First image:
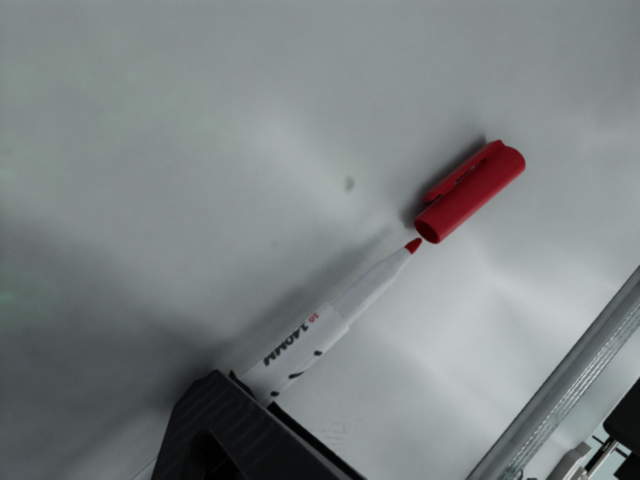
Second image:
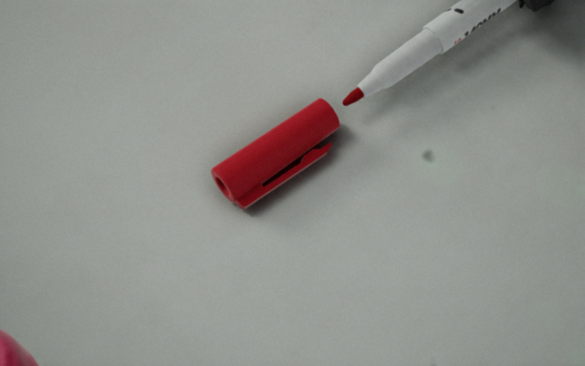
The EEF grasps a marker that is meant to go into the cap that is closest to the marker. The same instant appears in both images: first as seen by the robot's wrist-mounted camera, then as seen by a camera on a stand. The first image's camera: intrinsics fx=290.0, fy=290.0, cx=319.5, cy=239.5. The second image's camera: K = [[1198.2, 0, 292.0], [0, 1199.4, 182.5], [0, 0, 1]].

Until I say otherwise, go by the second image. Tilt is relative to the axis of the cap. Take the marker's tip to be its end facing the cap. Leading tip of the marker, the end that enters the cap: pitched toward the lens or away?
Away
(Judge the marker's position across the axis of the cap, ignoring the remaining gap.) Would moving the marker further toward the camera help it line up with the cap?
No
